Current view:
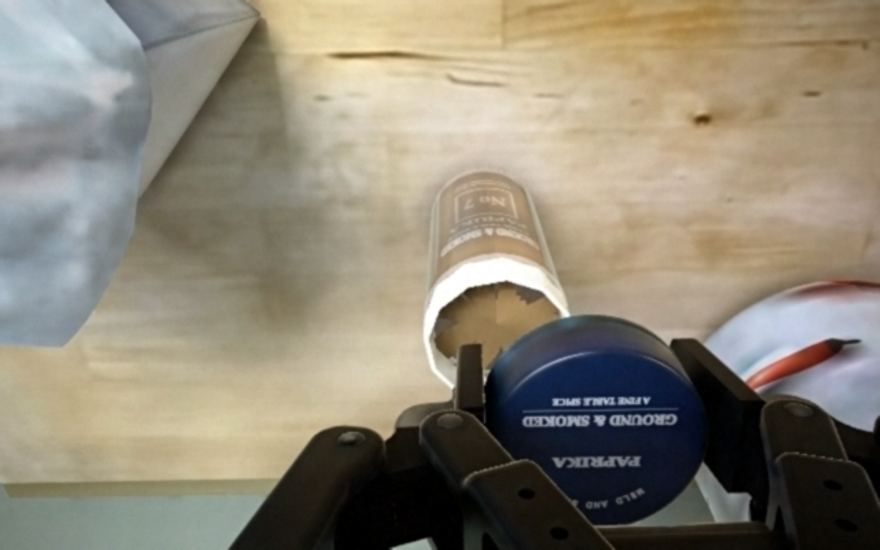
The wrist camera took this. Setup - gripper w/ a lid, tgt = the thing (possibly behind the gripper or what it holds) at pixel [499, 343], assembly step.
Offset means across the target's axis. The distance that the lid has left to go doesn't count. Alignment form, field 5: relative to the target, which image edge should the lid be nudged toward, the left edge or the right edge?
Left edge
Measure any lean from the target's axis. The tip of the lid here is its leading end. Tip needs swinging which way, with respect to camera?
Toward the camera.
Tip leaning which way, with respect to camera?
Away from the camera.
